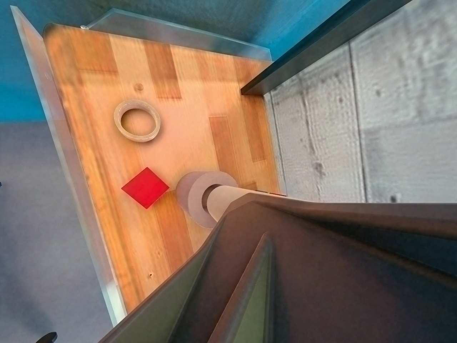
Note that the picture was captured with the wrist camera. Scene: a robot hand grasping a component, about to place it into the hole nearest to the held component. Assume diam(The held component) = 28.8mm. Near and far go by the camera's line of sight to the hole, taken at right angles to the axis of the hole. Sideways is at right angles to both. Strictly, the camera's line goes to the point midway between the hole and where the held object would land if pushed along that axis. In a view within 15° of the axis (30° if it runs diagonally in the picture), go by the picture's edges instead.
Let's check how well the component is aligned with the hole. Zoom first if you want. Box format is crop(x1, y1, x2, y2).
crop(170, 140, 270, 240)
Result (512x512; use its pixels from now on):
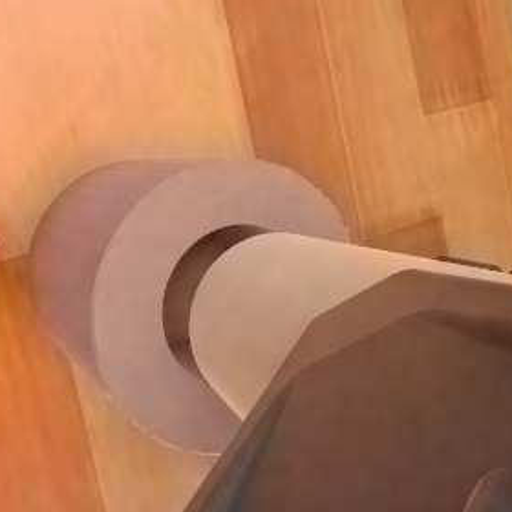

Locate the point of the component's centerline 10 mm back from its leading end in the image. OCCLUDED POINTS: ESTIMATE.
(294, 331)

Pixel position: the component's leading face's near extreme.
(195, 288)

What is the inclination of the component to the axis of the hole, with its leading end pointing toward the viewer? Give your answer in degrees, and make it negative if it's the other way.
-9

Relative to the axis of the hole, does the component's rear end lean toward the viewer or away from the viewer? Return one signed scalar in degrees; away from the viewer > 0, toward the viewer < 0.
-9

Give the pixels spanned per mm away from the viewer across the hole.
4.9

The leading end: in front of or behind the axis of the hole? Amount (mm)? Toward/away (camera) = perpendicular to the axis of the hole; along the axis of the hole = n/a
in front, 0.3 mm

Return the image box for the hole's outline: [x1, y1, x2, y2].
[161, 224, 311, 387]

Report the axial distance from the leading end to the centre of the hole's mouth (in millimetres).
14.4 mm

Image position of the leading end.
(274, 320)

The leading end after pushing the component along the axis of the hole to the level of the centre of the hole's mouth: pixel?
(238, 305)

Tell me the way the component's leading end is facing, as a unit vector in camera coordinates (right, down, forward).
[-0.34, 0.03, 0.94]

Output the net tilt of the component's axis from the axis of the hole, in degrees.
9°

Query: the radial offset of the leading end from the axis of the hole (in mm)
0.4 mm
